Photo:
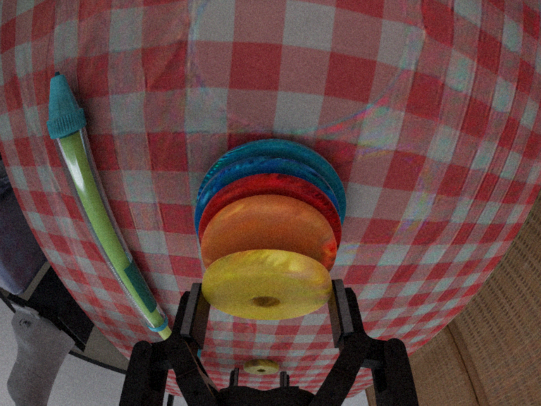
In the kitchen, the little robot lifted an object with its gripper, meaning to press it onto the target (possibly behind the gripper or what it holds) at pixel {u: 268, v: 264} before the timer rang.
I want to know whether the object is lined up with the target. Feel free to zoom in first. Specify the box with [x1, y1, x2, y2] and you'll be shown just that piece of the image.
[100, 90, 360, 350]
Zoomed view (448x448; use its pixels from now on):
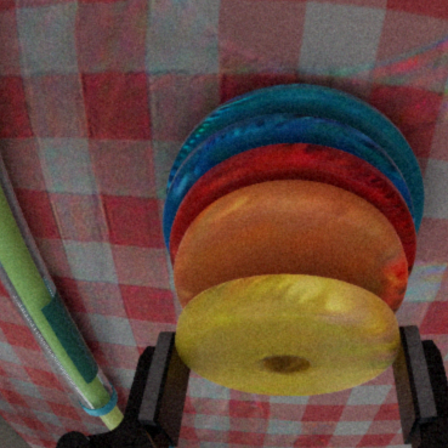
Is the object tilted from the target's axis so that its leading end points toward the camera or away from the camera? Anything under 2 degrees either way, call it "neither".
toward
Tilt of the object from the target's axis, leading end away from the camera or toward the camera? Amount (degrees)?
toward, 12 degrees
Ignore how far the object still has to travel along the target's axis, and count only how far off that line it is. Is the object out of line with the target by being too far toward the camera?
No
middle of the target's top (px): (291, 300)
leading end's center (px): (287, 329)
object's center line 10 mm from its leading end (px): (287, 354)
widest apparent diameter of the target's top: 229 px
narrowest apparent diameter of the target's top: 157 px
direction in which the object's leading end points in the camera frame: [0.00, -0.70, 0.71]
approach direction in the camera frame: [-0.01, -0.55, 0.84]
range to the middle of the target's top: 15.3 cm
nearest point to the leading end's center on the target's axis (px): (291, 318)
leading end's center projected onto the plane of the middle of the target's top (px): (287, 311)
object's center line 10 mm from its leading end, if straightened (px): (287, 351)
